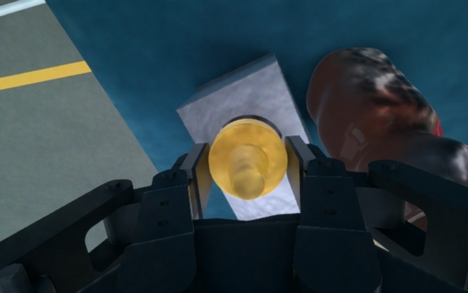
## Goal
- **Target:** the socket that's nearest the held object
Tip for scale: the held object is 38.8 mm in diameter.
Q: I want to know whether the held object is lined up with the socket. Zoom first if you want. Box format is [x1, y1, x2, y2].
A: [210, 100, 360, 250]
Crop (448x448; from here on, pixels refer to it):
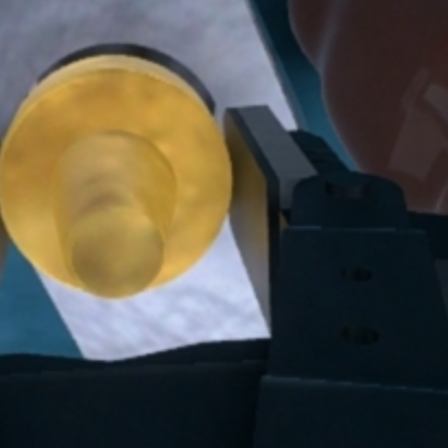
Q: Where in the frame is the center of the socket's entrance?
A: [118, 144]
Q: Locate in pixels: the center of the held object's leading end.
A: [112, 159]
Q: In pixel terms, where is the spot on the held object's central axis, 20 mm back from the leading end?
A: [113, 194]
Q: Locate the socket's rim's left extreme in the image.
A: [16, 128]
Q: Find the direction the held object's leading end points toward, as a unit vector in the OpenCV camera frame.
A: [0.04, -0.25, 0.97]
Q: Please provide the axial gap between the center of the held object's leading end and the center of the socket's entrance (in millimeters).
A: 7.7 mm
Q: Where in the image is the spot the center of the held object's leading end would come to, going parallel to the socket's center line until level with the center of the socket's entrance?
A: [115, 143]
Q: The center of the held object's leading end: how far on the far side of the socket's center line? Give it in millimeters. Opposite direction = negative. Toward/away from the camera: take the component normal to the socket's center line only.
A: -0.1
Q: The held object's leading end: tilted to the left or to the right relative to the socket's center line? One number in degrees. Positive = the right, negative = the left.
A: -2.7
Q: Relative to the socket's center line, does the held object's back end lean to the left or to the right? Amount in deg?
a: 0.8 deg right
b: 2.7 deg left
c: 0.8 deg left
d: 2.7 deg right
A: d
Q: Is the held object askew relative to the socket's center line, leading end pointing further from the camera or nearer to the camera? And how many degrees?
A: further, 8.4 deg
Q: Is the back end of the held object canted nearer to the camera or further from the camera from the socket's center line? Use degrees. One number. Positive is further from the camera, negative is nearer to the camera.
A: -8.4
